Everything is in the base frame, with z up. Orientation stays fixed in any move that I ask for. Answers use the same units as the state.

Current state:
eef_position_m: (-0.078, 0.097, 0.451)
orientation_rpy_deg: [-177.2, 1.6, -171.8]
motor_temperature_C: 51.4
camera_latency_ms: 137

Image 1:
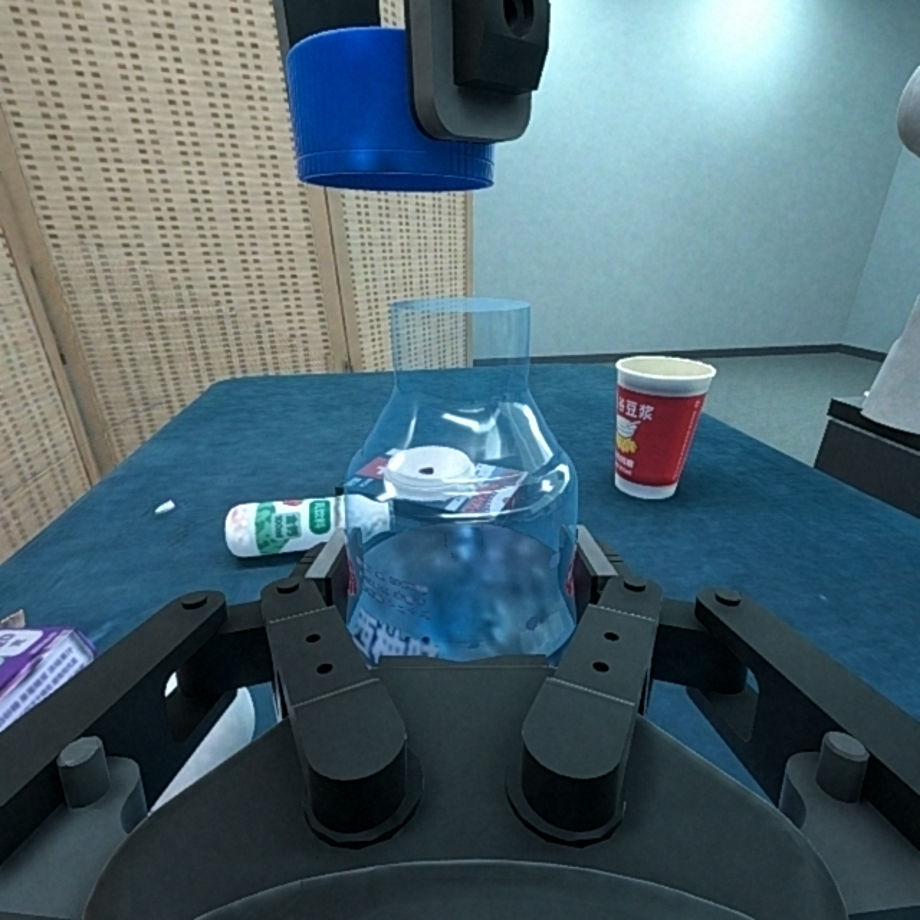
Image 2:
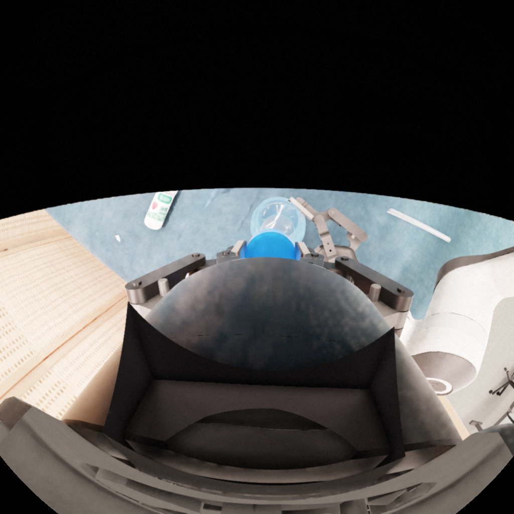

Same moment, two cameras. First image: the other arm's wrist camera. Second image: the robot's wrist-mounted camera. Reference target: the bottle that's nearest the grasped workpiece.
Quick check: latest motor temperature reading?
51.4 C
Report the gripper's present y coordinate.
0.097 m
